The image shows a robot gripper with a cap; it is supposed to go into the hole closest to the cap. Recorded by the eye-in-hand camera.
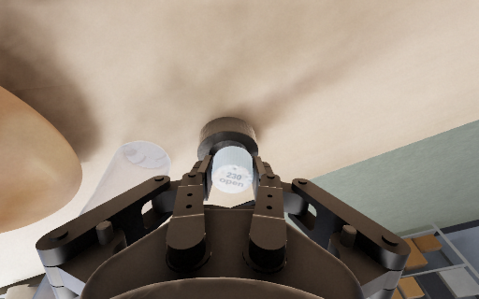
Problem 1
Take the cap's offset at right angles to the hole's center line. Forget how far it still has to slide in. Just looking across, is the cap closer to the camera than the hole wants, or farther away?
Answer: closer

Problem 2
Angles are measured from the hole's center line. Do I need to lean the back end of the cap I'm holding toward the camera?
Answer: No.
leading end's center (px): (233, 161)
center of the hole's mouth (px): (228, 155)
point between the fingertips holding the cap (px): (232, 168)
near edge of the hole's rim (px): (227, 140)
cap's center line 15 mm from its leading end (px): (232, 173)
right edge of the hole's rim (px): (247, 153)
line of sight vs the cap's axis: 40°
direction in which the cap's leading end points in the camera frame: [0.00, -0.59, 0.81]
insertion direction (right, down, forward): [-0.09, -0.69, 0.72]
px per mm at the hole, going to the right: 1.1
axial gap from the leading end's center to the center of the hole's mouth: 11.9 mm
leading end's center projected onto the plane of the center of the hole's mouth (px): (232, 151)
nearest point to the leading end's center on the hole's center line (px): (229, 164)
